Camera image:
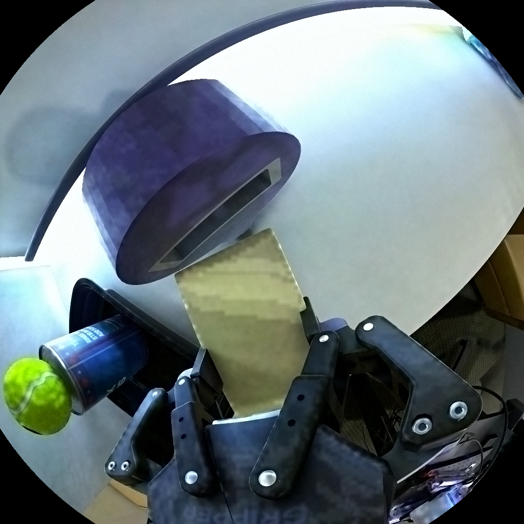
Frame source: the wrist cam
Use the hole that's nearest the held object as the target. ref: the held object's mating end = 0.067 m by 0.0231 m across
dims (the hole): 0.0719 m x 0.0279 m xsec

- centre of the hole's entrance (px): x=217, y=220
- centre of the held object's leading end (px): x=224, y=253
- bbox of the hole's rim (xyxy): [158, 167, 271, 263]
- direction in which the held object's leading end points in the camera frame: [-0.39, -0.91, 0.14]
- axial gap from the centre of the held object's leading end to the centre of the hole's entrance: 13.2 mm
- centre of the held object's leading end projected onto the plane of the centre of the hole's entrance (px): x=211, y=237
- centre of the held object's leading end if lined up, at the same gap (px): x=231, y=239
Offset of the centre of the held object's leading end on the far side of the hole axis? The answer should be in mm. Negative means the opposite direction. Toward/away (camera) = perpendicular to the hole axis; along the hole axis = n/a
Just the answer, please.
22.7
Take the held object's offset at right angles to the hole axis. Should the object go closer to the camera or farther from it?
Closer
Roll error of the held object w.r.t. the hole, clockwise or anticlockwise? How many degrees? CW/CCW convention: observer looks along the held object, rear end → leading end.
0.5° clockwise
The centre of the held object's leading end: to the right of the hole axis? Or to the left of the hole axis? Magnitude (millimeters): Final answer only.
8.4 mm left
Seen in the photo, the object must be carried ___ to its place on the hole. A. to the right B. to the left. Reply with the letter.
A
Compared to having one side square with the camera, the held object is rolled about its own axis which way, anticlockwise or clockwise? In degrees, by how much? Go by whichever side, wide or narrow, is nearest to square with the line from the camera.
16.5° anticlockwise
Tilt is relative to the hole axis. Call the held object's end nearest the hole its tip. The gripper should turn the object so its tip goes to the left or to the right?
So the tip goes to the left.
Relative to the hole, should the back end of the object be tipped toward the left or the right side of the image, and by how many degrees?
Toward the right side, 15.5 degrees
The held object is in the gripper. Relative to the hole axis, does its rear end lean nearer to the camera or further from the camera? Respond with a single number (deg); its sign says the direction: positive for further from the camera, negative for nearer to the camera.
-6.5
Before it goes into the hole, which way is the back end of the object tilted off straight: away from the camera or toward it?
The back end is tilted 6.5° toward the camera.
